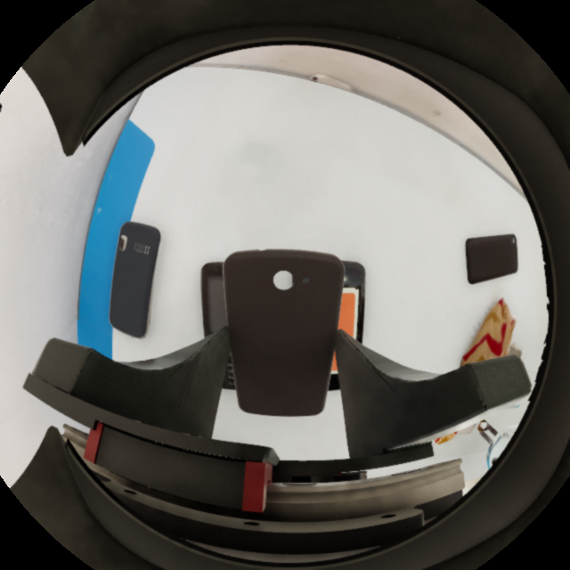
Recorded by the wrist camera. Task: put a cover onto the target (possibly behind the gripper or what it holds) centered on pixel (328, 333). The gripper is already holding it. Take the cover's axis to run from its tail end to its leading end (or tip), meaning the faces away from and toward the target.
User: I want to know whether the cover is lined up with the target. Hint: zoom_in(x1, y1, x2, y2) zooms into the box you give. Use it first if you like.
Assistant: zoom_in(50, 180, 370, 500)
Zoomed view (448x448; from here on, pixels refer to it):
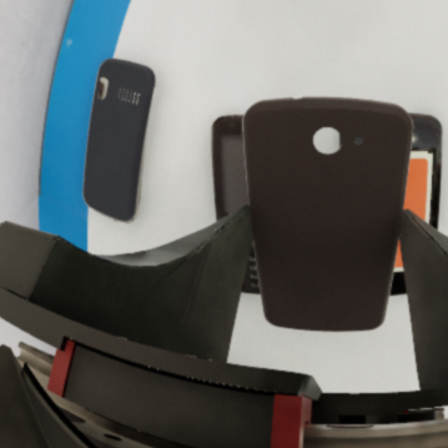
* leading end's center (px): x=325, y=236
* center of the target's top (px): x=390, y=215
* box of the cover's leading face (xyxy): [243, 95, 413, 325]
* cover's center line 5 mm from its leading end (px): x=325, y=243
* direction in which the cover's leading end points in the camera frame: [0.03, -0.35, 0.94]
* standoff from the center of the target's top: 60.7 mm
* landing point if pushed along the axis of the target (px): x=327, y=200
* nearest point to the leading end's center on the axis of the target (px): x=410, y=255
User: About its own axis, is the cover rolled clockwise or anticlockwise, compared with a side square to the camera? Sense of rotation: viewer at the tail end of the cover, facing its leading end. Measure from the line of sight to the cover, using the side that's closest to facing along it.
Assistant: anticlockwise
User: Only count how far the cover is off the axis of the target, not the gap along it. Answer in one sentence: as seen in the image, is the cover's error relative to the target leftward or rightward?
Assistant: Its error is leftward.
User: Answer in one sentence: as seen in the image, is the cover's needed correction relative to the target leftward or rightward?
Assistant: Its needed correction is rightward.
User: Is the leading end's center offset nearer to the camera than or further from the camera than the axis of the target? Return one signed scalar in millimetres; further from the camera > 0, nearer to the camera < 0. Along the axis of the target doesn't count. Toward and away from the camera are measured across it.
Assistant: -20.7
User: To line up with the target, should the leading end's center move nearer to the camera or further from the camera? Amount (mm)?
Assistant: further, 20.7 mm
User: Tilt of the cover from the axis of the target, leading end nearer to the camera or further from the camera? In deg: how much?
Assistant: nearer, 12.2°
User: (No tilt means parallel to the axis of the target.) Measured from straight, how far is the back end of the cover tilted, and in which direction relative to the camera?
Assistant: 12.2°, away from the camera
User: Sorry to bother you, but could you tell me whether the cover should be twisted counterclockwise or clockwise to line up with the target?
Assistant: Counterclockwise
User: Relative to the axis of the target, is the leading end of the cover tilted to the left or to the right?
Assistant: right
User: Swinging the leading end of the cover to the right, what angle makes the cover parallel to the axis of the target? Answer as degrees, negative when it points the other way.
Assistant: -4.0
